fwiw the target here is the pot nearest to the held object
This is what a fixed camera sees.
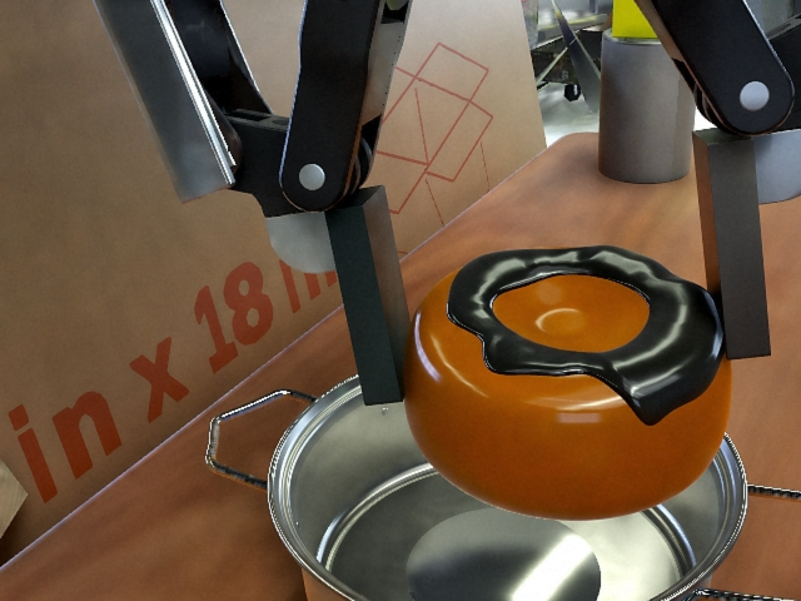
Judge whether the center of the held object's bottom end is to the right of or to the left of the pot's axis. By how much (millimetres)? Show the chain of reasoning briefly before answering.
Lower end at [560, 421], pot at [500, 458]
Gap along the axis ≈ 15.7 mm
Pushed straight in, it lands at [559, 485]
Its miss has a component of 59.2 px right
Scale that way ≈ 4.87 px/mm
Offset = 59.2 / 4.87 = 12.2 mm
Answer: Right, 12.2 mm

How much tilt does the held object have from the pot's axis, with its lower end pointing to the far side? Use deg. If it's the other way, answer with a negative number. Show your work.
Lower end at [560, 421]
20 mm back along its center line: [564, 335]
If it were straight, that would be at [562, 331]
The difference has a component of 3.8 px to the near side
At about 2.65 px/mm, that's 3.8 / 2.65 = 1.4 mm
Its upper end leans asin(1.4 / 20) = 4° that way, so its lower end points to the far side
Answer: 4

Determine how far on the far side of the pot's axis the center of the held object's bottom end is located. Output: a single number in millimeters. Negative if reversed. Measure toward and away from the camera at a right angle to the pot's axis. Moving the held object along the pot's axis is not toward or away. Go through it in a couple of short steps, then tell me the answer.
Lower end at [560, 421], pot at [500, 458]
Gap along the axis ≈ 15.7 mm
Pushed straight in, it lands at [559, 485]
Its miss has a component of 25.7 px to the near side
Scale that way ≈ 2.97 px/mm
Offset = 25.7 / 2.97 = 8.7 mm
Answer: -8.7

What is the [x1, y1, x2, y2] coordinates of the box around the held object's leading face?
[415, 339, 713, 526]

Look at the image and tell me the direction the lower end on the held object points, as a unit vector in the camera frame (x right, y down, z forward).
[0.06, 0.85, 0.52]

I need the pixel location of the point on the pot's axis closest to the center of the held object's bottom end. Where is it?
[499, 395]

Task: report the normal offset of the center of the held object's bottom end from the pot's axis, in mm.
14.9 mm
